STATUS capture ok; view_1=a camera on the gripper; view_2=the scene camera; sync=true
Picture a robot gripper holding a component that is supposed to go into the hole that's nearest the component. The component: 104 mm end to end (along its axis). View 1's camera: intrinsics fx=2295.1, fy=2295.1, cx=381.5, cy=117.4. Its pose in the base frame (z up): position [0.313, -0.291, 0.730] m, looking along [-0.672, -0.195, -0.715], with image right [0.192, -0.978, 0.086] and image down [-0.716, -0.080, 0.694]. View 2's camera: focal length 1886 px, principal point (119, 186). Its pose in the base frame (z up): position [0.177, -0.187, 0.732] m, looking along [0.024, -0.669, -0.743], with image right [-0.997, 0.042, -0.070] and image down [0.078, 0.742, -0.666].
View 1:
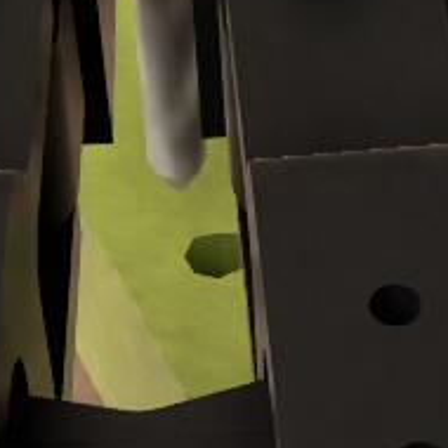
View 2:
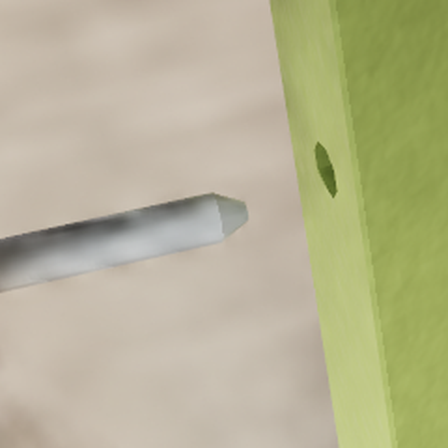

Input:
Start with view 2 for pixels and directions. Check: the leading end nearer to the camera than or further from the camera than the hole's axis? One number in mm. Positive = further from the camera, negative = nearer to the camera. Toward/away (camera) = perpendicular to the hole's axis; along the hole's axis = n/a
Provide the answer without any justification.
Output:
-1.3
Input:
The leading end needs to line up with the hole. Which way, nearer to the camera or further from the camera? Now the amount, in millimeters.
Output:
Further, 1.3 mm
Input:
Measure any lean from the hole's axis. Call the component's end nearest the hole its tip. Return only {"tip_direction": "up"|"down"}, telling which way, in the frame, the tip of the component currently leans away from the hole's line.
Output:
{"tip_direction": "down"}
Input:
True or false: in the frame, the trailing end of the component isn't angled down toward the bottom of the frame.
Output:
True
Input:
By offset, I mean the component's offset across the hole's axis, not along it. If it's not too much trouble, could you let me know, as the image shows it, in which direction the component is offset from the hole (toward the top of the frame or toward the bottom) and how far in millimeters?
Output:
Toward the bottom of the frame, 1.7 mm
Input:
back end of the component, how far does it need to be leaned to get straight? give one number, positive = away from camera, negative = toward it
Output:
-3°
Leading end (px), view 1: (179, 182)
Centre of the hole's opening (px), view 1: (217, 253)
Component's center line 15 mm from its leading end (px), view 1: (169, 57)
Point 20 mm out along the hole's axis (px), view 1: (187, 95)
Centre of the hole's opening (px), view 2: (325, 170)
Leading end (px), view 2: (246, 211)
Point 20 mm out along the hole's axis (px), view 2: (142, 224)
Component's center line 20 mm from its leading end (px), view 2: (54, 254)
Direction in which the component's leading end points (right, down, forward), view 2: [0.97, -0.21, 0.10]
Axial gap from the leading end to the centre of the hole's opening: 9.5 mm
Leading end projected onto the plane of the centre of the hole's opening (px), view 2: (333, 185)
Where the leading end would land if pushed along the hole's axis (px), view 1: (194, 255)
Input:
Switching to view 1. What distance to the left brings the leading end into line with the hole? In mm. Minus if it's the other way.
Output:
-2.1
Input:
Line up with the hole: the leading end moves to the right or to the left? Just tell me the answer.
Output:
Right
